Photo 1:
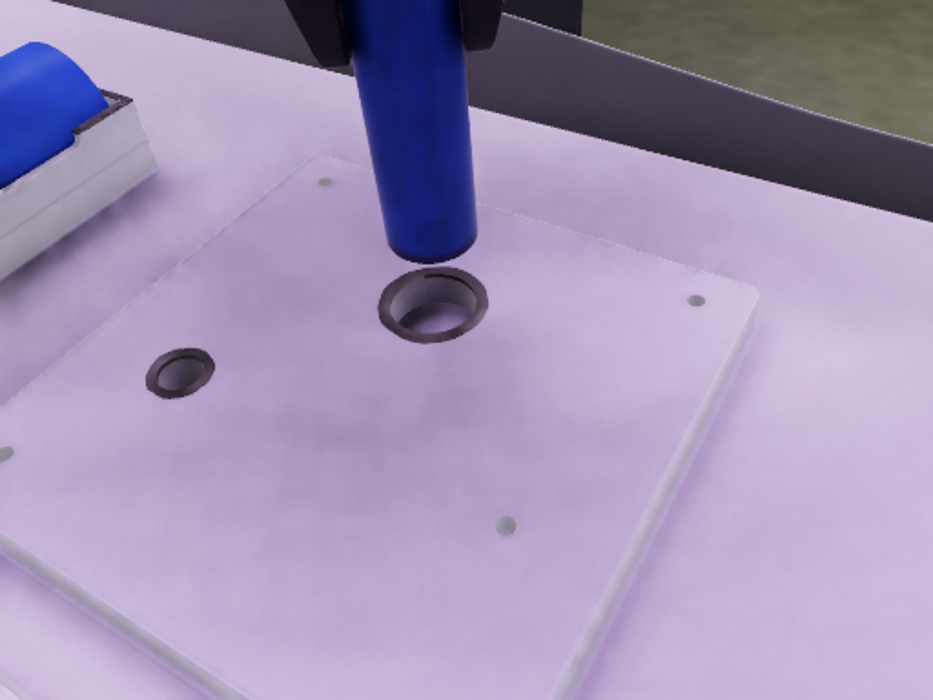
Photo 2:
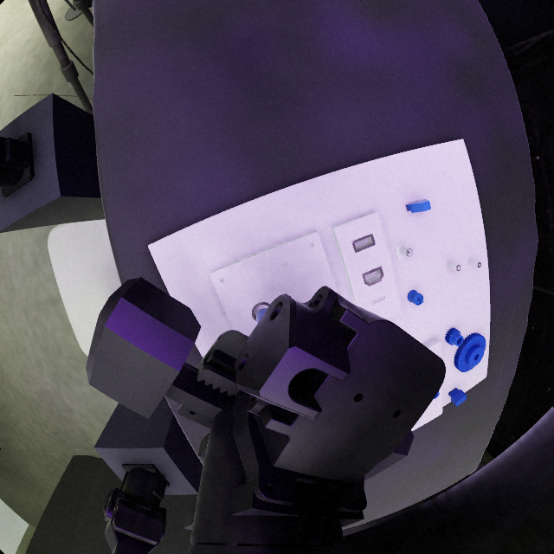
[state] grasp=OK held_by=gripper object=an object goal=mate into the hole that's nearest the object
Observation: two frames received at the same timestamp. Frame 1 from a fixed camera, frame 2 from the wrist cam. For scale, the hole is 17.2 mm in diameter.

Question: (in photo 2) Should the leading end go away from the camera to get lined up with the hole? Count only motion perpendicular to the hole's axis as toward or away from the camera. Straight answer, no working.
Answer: yes
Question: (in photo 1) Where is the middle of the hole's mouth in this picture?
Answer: (433, 302)
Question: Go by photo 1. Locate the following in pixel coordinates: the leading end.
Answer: (432, 234)
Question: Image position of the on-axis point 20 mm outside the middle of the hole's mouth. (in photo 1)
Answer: (422, 220)
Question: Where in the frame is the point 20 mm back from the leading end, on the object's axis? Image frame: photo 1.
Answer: (420, 139)
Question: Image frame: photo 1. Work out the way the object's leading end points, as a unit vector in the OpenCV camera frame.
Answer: [0.07, 0.64, 0.76]
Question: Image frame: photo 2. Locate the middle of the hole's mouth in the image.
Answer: (262, 312)
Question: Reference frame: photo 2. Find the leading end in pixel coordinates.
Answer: (265, 316)
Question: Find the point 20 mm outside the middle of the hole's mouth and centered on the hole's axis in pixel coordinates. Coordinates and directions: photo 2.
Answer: (264, 320)
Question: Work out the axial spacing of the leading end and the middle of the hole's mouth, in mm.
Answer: 20
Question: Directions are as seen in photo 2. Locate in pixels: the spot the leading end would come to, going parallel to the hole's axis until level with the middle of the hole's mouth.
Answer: (263, 308)
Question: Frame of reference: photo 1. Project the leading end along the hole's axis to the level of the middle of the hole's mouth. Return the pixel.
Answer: (441, 315)
